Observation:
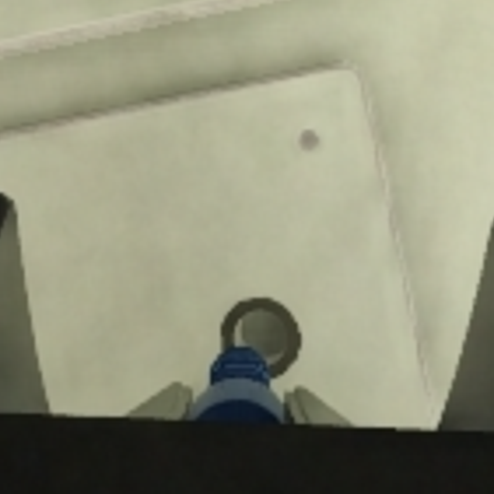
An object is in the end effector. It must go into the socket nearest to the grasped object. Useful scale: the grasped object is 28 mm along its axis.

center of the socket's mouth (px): [260, 338]
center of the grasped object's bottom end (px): [239, 376]
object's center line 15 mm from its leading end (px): [238, 416]

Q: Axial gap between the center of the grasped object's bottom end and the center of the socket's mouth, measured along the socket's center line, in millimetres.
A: Can't tell exactly from nearly end-on: about 24 to 47 mm. A side view would help.
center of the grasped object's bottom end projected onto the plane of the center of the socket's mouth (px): [260, 338]
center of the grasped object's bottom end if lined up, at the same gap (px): [238, 376]

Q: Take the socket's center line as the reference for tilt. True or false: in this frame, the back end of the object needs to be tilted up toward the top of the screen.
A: True

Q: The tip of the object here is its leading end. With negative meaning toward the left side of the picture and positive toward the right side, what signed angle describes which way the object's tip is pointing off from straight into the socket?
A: -6.1°
